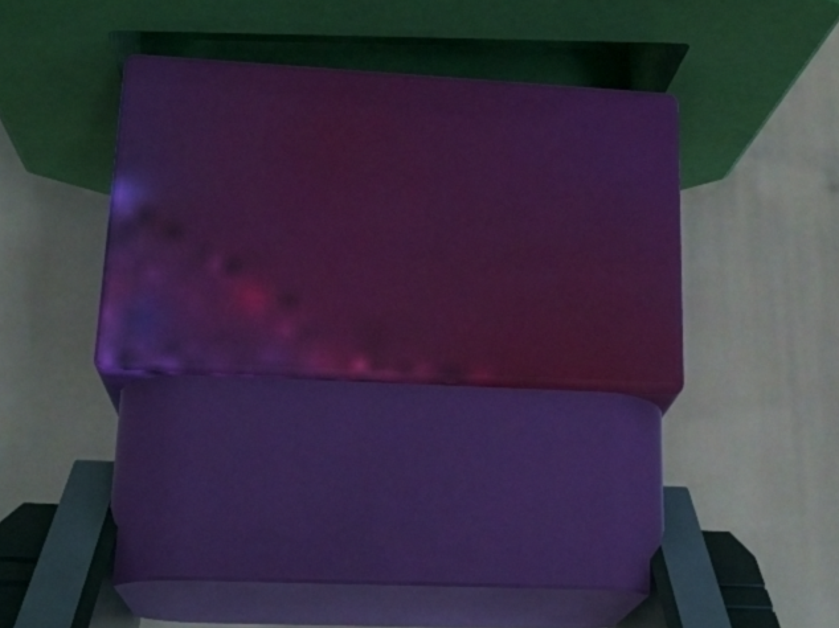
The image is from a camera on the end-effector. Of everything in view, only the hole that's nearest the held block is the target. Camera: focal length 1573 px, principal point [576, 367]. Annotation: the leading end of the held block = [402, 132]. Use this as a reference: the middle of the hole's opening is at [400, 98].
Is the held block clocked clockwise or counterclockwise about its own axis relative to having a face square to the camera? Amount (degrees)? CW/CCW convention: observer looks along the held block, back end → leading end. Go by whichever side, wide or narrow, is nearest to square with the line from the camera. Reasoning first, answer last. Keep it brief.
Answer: Across its leading end, its midline runs from [140, 115] to [653, 147]
Square to the camera, that would run from [141, 118] to [654, 144]
So it's rolled about 2° clockwise
So: Clockwise, 2 deg
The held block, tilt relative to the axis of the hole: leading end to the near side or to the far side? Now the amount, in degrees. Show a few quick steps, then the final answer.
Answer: If it were straight, the held block would be seen about 68° from end-on
It's seen about 64° from end-on
Its back end leans 68 - 64 = 4° to the near side, so its leading end points to the far side
So: Far side, 4 deg
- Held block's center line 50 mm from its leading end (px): [388, 536]
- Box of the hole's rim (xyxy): [106, 30, 691, 152]
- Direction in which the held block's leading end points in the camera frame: [0.00, -0.95, 0.31]
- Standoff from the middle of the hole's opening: 4.3 mm
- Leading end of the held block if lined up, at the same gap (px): [401, 131]
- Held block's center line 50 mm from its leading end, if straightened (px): [413, 542]
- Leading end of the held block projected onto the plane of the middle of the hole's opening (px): [401, 98]
